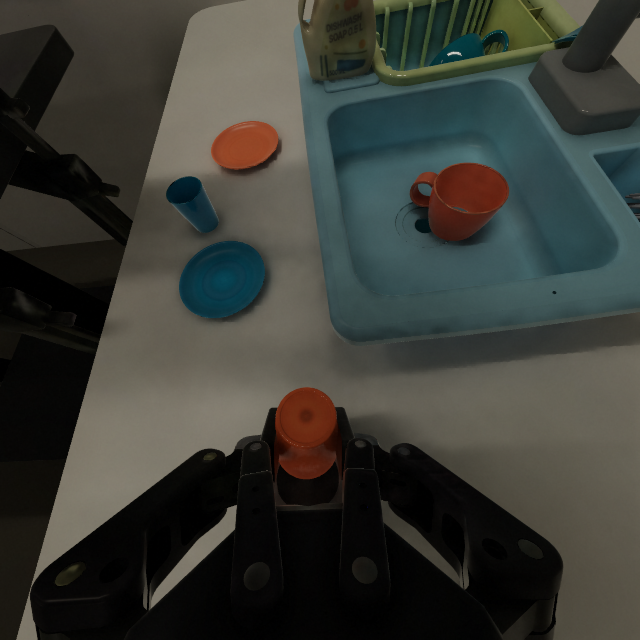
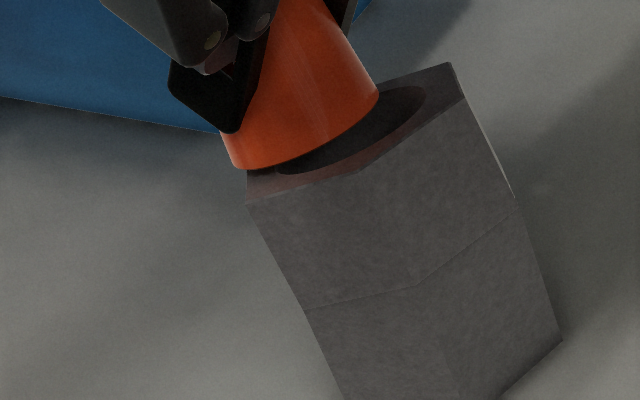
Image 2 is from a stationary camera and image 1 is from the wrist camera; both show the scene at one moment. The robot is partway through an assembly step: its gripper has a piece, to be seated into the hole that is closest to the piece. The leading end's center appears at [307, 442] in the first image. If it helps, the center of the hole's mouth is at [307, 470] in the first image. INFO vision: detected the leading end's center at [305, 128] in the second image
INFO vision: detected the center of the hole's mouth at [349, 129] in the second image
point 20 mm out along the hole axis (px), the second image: [313, 58]
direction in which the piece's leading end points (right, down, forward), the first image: [-0.03, 0.63, 0.78]
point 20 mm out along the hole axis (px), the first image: [307, 462]
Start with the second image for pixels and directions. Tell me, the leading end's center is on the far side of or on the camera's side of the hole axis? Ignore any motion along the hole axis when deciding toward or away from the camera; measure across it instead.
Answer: far side
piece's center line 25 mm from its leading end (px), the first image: [306, 431]
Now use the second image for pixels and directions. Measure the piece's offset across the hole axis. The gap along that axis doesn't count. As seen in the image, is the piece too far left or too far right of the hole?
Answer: Too far left
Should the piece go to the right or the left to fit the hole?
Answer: It should go to the right.
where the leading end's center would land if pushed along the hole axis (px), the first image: [307, 443]
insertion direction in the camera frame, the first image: [-0.03, 0.65, 0.76]
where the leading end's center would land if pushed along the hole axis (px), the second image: [309, 135]
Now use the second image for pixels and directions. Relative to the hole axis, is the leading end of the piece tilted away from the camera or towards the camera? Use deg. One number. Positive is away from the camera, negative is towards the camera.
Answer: 1.5
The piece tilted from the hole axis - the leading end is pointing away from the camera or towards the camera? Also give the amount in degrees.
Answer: 1.5° away
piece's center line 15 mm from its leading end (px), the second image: [279, 76]
